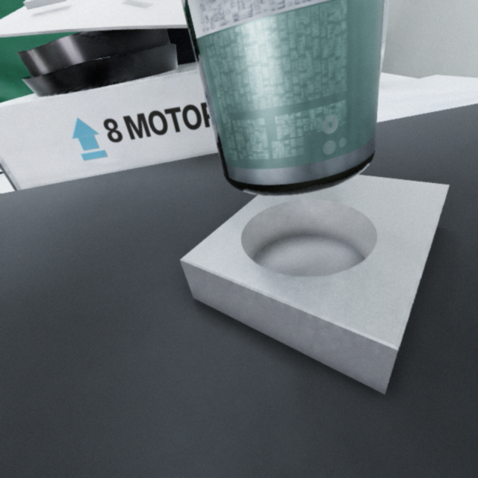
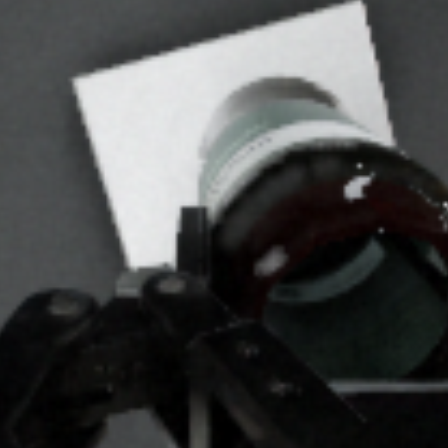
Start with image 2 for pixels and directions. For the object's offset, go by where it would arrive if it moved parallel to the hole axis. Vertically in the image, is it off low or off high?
Low
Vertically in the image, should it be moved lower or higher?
Higher
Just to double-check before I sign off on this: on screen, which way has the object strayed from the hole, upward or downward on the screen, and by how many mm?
Downward, 6 mm
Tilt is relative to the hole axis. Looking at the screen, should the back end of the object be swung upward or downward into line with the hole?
upward
